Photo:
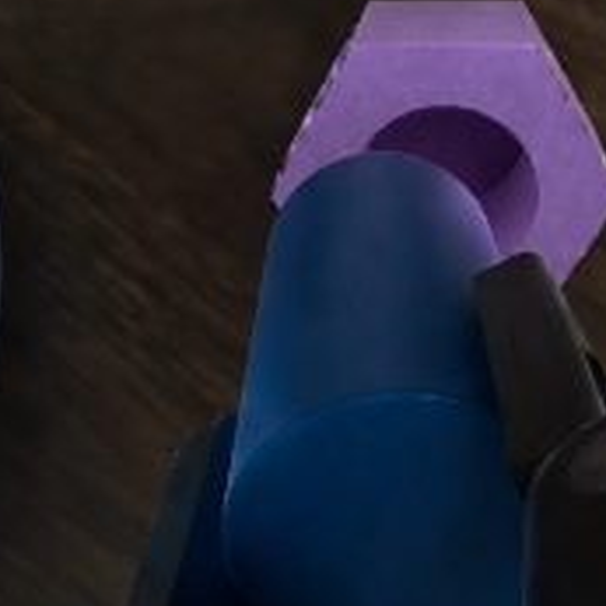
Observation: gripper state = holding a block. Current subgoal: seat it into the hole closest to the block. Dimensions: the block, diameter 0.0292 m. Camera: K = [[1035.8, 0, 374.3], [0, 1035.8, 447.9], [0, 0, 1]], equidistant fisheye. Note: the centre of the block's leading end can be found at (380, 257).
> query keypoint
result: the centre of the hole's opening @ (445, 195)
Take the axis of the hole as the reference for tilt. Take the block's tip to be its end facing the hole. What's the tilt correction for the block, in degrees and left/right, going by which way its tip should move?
5° right

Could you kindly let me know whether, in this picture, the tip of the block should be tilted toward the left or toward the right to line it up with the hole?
The tip should be tilted toward the right.

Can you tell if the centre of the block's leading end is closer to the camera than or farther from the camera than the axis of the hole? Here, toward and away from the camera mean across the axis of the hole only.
closer

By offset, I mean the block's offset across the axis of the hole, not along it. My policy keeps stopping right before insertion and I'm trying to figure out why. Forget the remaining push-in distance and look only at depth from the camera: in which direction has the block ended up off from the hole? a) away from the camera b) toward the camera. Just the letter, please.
b

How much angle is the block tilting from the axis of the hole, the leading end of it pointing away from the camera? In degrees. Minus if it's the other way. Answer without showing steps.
1

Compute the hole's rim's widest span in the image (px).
187 px

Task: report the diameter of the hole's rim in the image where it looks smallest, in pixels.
173 px

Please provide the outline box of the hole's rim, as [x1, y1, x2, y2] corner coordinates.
[351, 105, 538, 279]

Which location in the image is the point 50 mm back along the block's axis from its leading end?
(397, 480)

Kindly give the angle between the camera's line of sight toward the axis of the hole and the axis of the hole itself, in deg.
20°

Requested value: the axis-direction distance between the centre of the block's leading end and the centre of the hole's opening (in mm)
32.6 mm

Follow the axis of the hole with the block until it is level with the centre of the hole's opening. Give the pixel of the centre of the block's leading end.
(394, 174)
